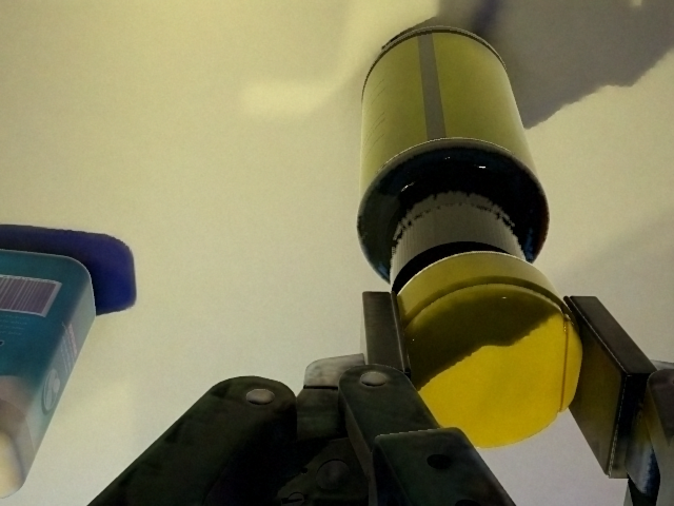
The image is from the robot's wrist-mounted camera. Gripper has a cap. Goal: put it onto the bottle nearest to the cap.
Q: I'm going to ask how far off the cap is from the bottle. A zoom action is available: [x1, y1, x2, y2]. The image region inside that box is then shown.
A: [330, 180, 590, 440]
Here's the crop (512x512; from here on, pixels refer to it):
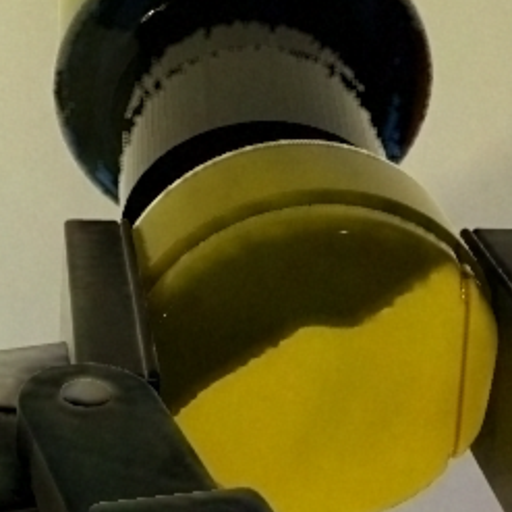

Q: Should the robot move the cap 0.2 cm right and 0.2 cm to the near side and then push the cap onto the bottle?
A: No. That move goes the wrong way. Tilt the cap's tail end 6° left and 10° to the far side, pivoting on its leading end. Shift the cap 0.2 cm left and 0.2 cm to the near side. Then push it straight on.
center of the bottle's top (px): (257, 231)
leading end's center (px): (285, 297)
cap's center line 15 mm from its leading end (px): (310, 375)
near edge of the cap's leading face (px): (261, 143)
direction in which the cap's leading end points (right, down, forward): [-0.02, -0.45, 0.89]
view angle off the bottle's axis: 41°
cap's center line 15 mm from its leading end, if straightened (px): (299, 396)
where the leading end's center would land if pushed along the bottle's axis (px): (277, 239)
